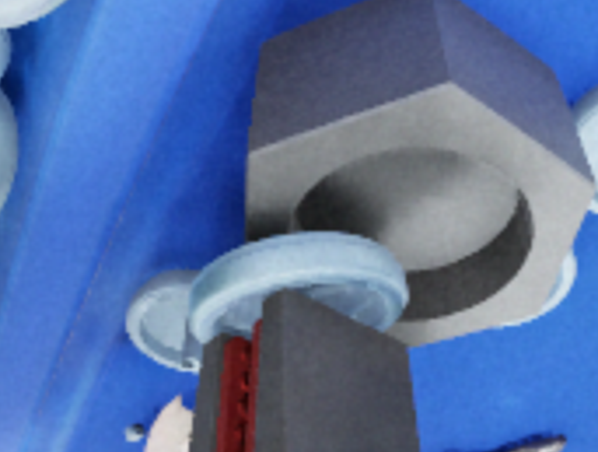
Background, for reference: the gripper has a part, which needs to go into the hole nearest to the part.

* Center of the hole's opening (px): (411,244)
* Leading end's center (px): (294,281)
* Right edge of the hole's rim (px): (533,242)
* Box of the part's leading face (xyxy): [192, 231, 395, 321]
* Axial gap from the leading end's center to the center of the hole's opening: 5.4 mm
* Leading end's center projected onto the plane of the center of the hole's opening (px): (295,254)
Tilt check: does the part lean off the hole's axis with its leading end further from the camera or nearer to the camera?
Nearer
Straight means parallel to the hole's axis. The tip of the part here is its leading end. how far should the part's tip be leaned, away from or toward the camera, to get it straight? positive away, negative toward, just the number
+17.3°
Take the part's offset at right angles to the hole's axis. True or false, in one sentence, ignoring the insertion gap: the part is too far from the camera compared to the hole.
True, it is too far from the camera.
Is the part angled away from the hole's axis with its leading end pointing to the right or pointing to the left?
Left
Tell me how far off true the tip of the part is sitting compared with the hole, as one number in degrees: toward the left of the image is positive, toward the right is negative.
8.4°
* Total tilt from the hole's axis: 19.2°
